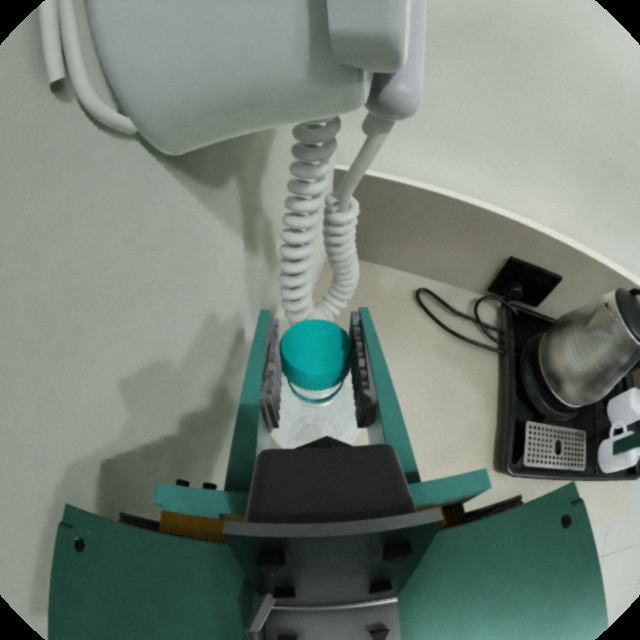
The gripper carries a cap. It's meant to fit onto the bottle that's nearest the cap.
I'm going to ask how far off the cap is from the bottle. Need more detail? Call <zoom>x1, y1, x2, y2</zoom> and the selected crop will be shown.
<zoom>240, 280, 370, 410</zoom>
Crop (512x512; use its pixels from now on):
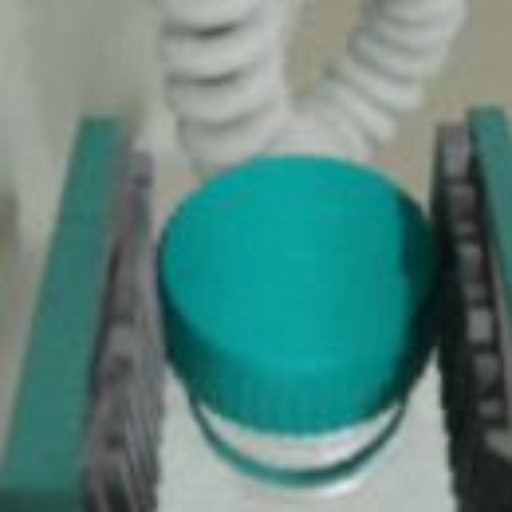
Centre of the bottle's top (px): (299, 338)
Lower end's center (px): (299, 319)
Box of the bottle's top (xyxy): [185, 237, 413, 447]
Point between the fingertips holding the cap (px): (293, 197)
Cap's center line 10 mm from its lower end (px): (298, 262)
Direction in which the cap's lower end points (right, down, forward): [-0.01, 0.72, 0.70]
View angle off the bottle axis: 23 degrees
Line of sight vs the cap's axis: 38 degrees
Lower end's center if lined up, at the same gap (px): (300, 304)
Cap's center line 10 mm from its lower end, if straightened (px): (300, 281)

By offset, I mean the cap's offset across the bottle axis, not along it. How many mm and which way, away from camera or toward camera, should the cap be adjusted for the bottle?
1.8 mm away from the camera.

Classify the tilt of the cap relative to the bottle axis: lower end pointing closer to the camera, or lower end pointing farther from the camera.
Closer

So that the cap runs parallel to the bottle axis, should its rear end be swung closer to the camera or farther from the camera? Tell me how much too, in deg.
Closer, 14 degrees
